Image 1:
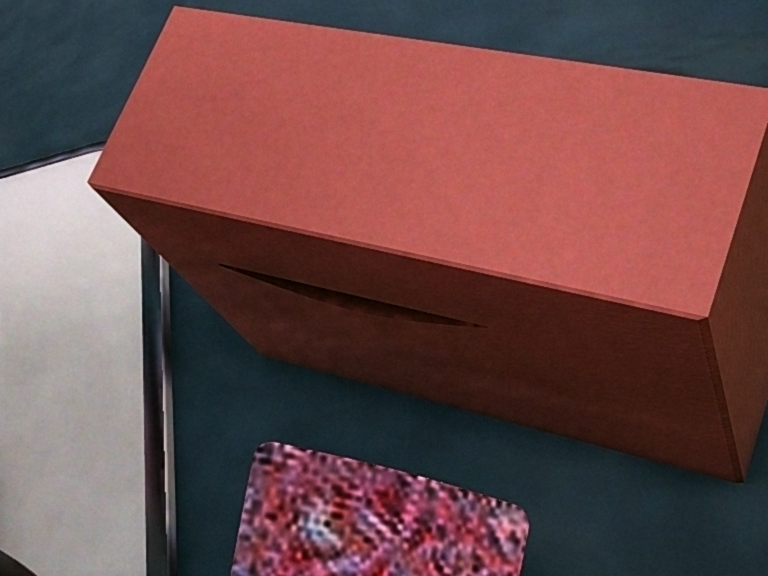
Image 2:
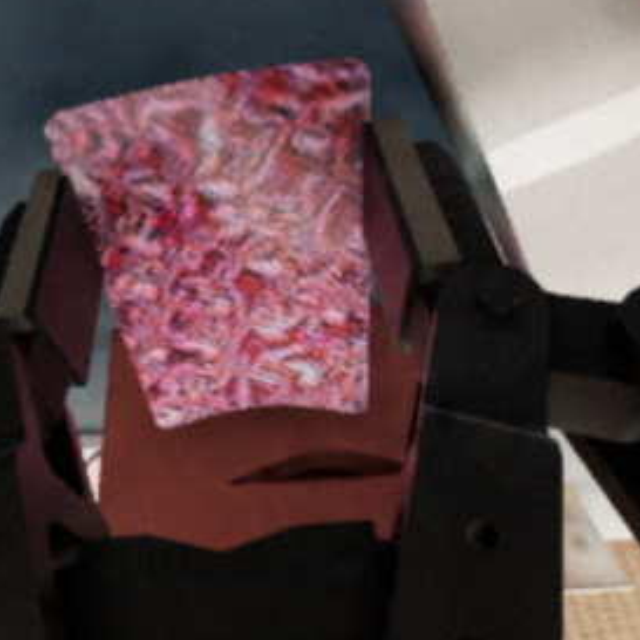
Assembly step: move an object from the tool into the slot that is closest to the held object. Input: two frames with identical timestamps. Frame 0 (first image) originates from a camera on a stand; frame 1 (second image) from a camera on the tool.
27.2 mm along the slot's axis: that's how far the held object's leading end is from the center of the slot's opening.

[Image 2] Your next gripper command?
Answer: Tilt the object's back end 3° to the right and 20° toward the bottom of the picture, pivoting on its leading end. Shift the object 17 mm to the right and 7 mm toward the bottom of the picture. Then guide it straight in.
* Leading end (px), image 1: (394, 471)
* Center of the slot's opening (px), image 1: (352, 302)
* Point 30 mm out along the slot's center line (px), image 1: (293, 447)
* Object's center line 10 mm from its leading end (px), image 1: (383, 524)
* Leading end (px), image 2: (260, 413)
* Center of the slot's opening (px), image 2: (324, 464)
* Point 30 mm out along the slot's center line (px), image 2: (328, 435)
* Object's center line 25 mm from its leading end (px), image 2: (248, 347)
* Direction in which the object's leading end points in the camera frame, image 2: [0.17, 0.77, 0.61]
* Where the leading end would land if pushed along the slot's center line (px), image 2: (266, 442)
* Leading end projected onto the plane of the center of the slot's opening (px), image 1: (444, 338)
